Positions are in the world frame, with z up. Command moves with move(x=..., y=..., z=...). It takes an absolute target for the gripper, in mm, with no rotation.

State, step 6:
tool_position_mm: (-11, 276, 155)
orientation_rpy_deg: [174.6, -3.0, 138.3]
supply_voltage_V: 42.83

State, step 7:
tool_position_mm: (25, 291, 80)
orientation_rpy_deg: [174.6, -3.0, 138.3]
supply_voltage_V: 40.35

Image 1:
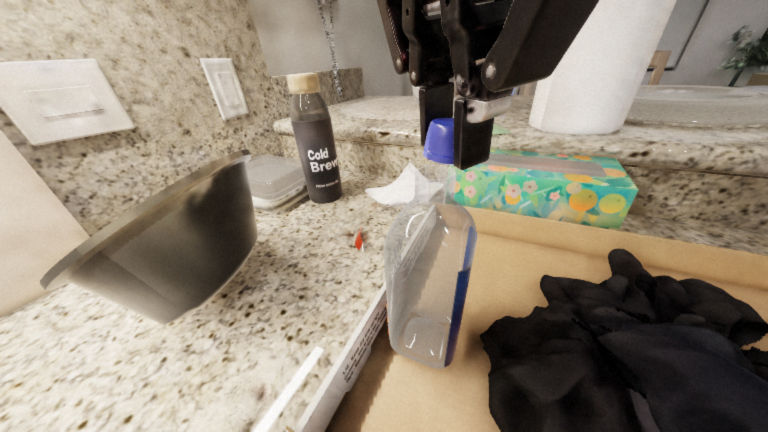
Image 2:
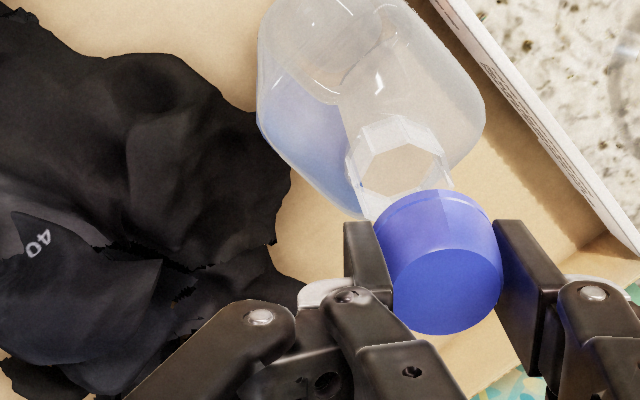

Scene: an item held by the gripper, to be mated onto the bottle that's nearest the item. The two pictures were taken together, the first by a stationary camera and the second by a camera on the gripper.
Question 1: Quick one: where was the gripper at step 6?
(-11, 276, 155)

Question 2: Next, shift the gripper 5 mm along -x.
move(x=20, y=291, z=80)
